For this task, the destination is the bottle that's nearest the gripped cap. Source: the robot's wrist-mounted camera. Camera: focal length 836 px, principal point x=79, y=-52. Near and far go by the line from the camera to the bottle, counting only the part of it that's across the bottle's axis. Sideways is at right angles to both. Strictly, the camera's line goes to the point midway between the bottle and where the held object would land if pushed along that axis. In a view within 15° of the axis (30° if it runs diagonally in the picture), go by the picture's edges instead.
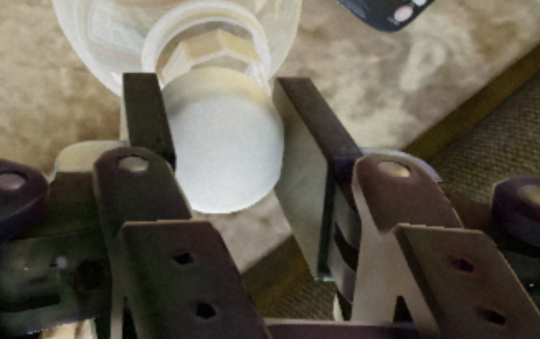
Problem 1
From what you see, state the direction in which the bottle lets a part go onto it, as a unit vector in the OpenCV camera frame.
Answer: [-0.08, -0.42, 0.90]
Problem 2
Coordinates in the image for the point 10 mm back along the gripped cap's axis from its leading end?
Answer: x=219, y=151
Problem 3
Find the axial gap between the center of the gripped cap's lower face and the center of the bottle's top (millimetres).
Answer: 5.7
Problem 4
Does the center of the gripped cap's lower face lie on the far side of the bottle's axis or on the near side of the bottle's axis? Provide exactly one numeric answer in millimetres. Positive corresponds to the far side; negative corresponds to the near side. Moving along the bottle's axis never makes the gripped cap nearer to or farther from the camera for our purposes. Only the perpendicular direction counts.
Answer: +3.3
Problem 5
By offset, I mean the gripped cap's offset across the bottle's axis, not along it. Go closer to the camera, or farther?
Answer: Closer.
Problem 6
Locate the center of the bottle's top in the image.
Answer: x=220, y=93
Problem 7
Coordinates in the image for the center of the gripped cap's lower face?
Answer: x=211, y=129
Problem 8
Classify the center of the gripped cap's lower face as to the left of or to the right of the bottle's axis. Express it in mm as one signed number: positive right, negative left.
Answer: -4.2
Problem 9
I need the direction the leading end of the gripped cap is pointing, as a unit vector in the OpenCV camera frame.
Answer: [-0.01, -0.20, 0.98]
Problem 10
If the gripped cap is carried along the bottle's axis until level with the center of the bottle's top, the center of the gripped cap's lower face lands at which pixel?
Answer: x=205, y=112
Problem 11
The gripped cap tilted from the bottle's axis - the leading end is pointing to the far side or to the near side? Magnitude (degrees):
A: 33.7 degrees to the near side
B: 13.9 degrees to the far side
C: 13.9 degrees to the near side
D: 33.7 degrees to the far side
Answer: B
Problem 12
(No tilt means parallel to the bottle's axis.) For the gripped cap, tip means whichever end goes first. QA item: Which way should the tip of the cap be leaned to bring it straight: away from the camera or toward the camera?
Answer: The tip should be leaned 13.9° toward the camera.
